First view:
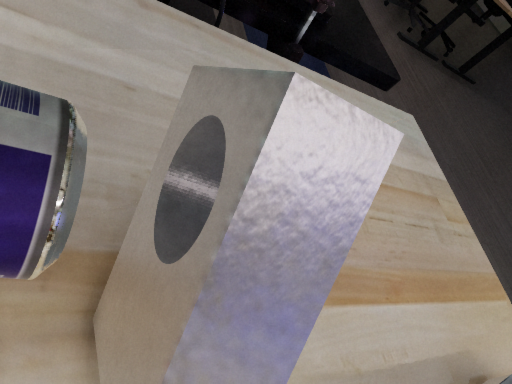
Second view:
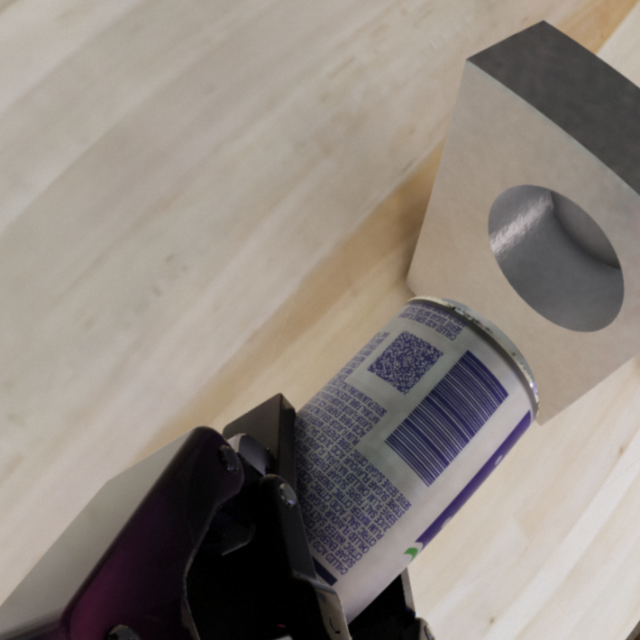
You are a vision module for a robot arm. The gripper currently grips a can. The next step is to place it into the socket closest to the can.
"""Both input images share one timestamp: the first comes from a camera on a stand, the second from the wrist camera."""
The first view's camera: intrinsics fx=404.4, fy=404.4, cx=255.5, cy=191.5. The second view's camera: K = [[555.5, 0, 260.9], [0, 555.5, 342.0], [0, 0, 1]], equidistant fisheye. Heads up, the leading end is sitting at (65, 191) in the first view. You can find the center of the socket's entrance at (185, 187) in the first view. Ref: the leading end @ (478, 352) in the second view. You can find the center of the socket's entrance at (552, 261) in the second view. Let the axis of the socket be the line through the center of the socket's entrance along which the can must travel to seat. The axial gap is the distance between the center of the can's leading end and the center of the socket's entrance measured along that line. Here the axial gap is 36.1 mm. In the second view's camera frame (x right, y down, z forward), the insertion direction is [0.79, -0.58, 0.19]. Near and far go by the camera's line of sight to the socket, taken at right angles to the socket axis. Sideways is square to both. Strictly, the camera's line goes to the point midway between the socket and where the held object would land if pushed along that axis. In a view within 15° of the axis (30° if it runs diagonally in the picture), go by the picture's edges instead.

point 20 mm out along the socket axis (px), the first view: (130, 169)
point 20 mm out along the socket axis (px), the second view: (515, 296)
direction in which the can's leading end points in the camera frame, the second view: [0.72, -0.68, 0.15]
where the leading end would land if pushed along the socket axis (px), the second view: (546, 288)
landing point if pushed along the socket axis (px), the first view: (175, 222)
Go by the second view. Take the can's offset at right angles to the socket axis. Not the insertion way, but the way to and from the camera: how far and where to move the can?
11.5 mm closer to the camera
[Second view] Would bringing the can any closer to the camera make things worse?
No
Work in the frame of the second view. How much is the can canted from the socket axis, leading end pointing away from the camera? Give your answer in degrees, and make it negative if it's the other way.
-4
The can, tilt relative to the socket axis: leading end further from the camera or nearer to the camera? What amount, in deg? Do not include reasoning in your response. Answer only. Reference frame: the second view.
nearer, 4 degrees
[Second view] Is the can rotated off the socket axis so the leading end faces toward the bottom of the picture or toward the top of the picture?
up
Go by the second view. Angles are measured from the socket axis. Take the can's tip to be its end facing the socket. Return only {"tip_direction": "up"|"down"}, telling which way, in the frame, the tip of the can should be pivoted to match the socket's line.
{"tip_direction": "down"}
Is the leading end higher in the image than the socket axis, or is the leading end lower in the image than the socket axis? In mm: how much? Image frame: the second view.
lower, 5.0 mm
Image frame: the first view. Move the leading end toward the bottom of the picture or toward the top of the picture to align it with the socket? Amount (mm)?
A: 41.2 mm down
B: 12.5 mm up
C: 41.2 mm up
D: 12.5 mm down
B
